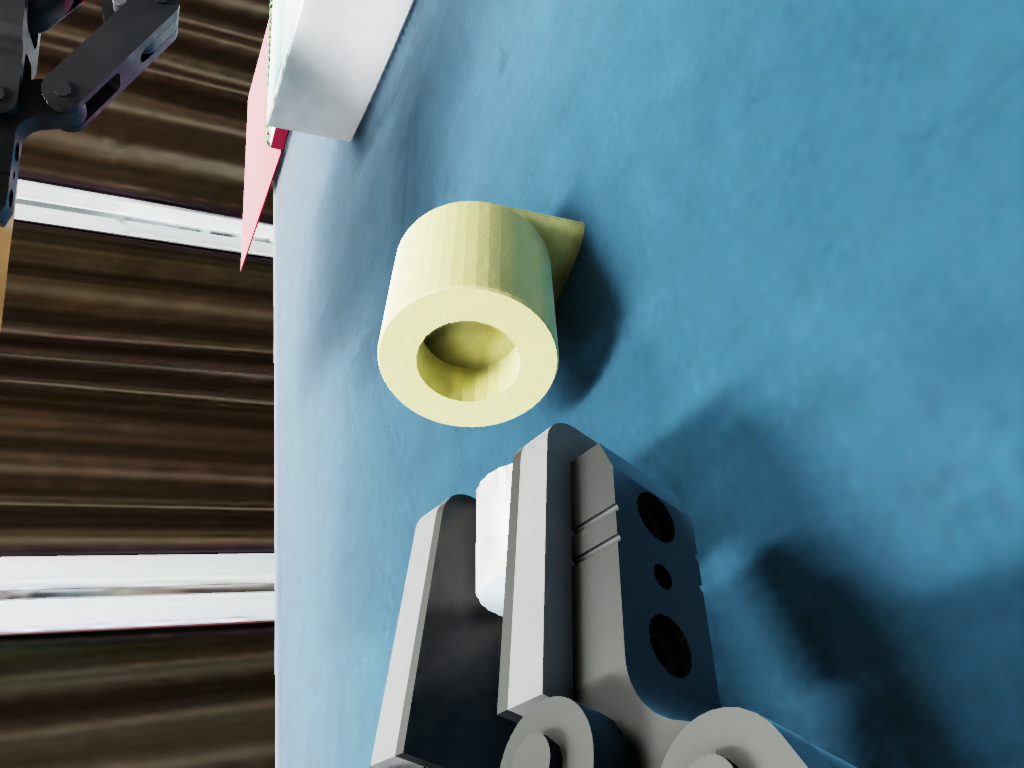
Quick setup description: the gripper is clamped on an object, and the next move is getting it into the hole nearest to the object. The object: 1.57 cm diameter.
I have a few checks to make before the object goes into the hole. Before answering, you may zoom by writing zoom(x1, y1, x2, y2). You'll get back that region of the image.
zoom(330, 250, 700, 620)
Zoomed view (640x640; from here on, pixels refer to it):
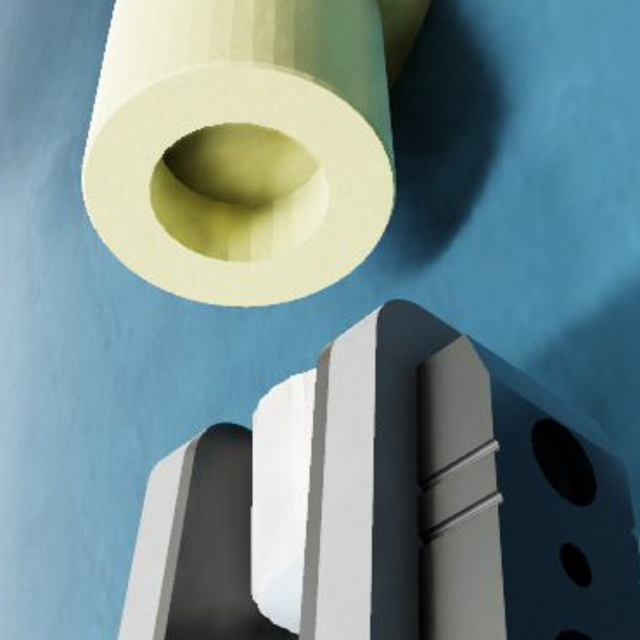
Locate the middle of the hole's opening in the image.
[239, 195]
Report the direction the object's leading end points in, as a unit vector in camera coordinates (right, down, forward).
[-0.03, -0.73, 0.68]
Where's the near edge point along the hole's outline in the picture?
[237, 122]
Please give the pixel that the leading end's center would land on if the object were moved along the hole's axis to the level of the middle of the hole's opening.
[336, 174]
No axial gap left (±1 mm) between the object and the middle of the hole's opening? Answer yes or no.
no
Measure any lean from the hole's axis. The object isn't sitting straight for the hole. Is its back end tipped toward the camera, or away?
Away
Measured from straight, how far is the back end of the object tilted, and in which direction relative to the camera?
6°, away from the camera
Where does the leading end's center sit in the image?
[346, 419]
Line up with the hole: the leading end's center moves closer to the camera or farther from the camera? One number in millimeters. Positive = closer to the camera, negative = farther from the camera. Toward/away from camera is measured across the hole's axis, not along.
-2.9
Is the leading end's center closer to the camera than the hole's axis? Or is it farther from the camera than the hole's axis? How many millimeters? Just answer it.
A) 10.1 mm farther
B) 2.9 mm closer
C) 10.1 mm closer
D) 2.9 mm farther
B
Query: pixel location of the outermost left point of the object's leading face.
[251, 420]
